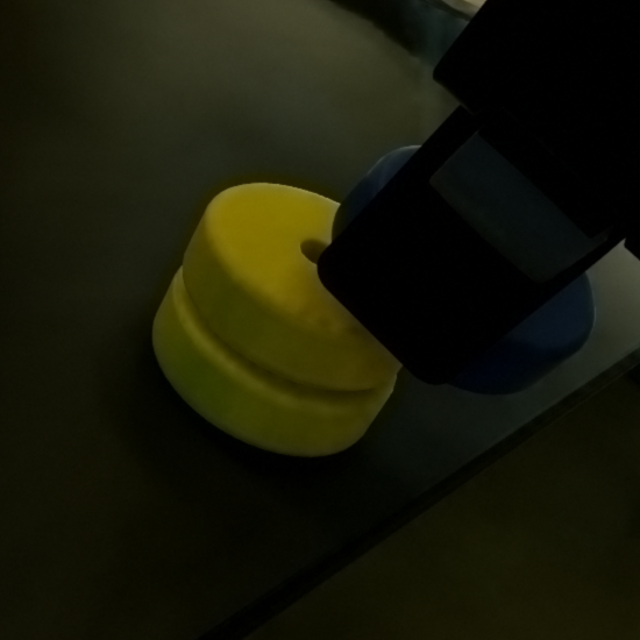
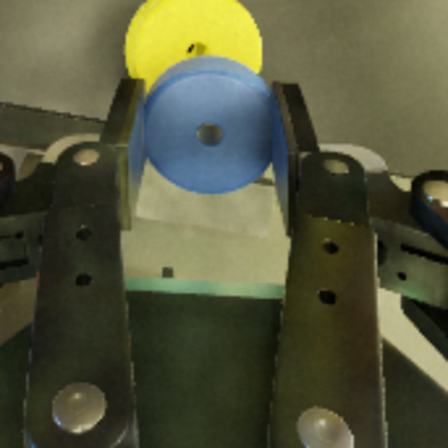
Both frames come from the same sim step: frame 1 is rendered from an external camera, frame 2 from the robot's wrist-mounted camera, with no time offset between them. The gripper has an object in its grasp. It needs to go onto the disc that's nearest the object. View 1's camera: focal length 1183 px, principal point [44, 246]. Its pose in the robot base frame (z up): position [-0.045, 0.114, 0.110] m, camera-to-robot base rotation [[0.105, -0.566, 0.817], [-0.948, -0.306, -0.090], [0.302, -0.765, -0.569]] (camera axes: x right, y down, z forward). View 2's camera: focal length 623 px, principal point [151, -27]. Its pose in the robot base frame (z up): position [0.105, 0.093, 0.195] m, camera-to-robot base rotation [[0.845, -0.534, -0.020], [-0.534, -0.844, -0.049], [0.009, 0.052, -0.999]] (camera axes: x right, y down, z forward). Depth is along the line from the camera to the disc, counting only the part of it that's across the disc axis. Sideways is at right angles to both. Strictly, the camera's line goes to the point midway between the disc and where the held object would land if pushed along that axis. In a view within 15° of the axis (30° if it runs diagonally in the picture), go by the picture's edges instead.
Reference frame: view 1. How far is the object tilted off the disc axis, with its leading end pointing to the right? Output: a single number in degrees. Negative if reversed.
-11
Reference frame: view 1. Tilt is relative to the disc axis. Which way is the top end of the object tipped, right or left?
It's tipped right.
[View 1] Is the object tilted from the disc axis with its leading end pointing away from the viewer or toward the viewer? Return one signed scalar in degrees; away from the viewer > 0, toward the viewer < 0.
7
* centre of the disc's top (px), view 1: [322, 253]
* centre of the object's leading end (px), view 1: [437, 288]
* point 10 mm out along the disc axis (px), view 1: [352, 200]
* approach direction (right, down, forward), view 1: [-0.30, 0.77, 0.57]
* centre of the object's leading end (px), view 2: [209, 115]
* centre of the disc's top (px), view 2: [198, 54]
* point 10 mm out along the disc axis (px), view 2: [201, 60]
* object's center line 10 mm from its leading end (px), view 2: [209, 133]
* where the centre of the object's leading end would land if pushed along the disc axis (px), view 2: [207, 110]
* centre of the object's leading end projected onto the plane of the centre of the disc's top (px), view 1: [423, 311]
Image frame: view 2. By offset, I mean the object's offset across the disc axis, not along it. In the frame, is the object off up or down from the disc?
down
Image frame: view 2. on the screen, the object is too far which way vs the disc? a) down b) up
a
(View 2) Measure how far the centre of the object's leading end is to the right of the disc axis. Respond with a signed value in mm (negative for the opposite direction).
2.7
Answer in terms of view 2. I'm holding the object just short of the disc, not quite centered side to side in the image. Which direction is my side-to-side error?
Rightward.
